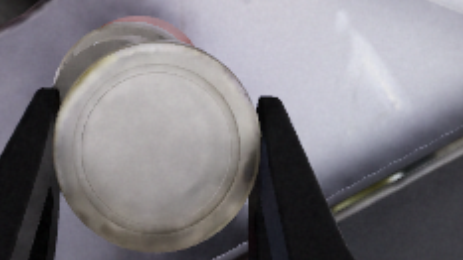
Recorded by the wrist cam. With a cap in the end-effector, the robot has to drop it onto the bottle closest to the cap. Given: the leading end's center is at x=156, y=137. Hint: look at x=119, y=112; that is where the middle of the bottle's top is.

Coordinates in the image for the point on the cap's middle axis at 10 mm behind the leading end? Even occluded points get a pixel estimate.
x=155, y=149
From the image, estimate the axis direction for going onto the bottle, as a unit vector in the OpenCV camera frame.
[0.12, -0.17, 0.98]
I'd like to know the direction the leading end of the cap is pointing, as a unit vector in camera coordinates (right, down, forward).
[0.06, -0.10, 0.99]
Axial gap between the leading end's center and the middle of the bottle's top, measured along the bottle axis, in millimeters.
Unclear from nearly end-on: probably 0 to 9 mm. A side view would help.
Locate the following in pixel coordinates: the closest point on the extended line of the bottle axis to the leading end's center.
x=116, y=117
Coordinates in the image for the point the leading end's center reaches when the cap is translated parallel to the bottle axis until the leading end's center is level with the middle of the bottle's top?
x=158, y=132
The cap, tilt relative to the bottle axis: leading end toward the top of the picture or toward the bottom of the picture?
Down
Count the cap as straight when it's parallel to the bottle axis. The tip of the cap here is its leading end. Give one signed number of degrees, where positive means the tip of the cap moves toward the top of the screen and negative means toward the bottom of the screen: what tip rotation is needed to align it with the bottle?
4
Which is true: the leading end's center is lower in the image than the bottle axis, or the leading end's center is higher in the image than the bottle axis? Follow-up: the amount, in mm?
3.2 mm lower
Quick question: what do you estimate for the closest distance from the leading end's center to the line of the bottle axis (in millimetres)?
7.3
